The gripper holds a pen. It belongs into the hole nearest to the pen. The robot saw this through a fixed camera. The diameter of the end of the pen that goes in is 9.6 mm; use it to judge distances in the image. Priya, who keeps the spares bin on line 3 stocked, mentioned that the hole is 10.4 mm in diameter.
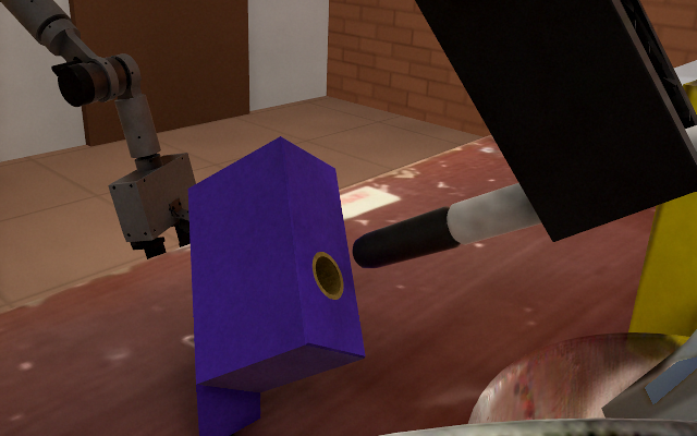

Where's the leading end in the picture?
(359, 254)
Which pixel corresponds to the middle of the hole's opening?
(328, 275)
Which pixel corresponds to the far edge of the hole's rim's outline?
(337, 271)
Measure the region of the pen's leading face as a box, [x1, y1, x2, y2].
[349, 239, 368, 269]
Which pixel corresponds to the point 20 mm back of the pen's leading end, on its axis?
(425, 234)
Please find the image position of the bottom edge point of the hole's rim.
(336, 294)
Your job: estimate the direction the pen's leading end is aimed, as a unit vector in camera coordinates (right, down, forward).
[-0.78, 0.27, 0.56]
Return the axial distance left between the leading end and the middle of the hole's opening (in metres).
0.0092
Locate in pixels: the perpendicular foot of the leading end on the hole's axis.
(357, 263)
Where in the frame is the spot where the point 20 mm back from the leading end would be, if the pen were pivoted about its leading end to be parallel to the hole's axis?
(426, 225)
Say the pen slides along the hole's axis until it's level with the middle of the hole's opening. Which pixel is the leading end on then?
(330, 266)
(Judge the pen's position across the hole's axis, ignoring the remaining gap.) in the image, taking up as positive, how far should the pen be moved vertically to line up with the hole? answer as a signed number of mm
-1.9 mm
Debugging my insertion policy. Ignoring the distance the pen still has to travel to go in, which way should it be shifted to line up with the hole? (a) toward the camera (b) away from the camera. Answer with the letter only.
a
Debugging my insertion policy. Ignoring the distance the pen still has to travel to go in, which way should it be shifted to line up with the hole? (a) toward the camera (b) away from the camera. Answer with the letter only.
a
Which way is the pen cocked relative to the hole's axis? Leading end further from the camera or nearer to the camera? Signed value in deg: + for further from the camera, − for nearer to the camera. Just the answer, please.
6
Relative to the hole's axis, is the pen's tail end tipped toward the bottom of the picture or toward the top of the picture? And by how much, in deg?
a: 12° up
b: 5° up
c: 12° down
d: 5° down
d
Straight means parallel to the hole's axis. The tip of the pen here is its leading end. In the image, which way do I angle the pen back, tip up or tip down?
Tip down
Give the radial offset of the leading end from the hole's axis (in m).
0.0033
